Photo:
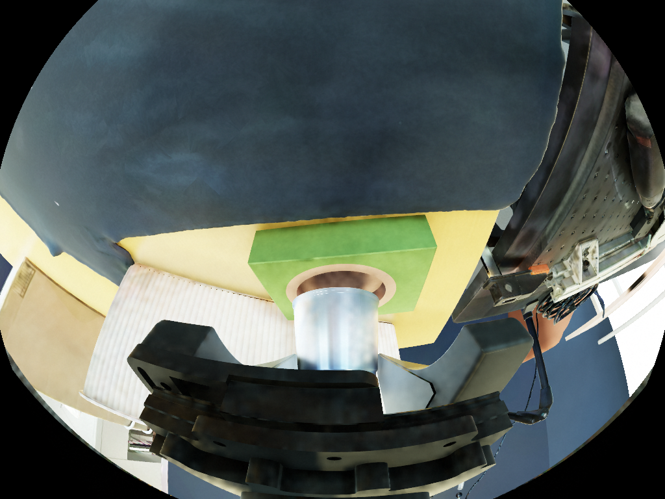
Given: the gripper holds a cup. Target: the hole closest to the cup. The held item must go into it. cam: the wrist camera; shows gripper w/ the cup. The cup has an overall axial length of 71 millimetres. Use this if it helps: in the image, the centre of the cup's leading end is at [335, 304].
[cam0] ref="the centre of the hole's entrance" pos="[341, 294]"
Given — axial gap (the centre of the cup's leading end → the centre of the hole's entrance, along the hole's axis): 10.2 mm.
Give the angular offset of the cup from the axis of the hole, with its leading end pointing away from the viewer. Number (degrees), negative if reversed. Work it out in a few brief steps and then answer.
If it were straight, the cup would be seen about 64° from end-on
It's seen about 69° from end-on
Its tail end leans 69 - 64 = 5° away from the viewer, so its leading end points toward the viewer
Final answer: -5

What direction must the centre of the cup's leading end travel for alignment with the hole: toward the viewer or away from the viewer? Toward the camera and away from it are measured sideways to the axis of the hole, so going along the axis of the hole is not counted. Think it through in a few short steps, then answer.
Leading end at [335, 304], hole at [341, 294]
Gap along the axis ≈ 10.2 mm
Pushed straight in, it lands at [335, 292]
Its miss has a component of 2.1 px toward the viewer
Scale that way ≈ 0.6 px/mm
Offset = 2.1 / 0.6 = 3.5 mm
Final answer: away

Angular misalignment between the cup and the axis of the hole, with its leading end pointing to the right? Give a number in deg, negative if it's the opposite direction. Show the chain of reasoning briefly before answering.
Leading end at [335, 304]
30 mm back along its center line: [337, 342]
If it were straight, that would be at [336, 341]
The difference has a component of 0.5 px to the right
At about 1.4 px/mm, that's 0.5 / 1.4 = 0.4 mm
Its tail end leans asin(0.4 / 30) = 1° that way, so its leading end points to the left
Final answer: -1

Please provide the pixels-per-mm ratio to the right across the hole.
1.2

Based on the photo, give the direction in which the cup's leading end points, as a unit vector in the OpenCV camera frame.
[-0.03, -0.82, 0.57]

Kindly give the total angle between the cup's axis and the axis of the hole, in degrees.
5
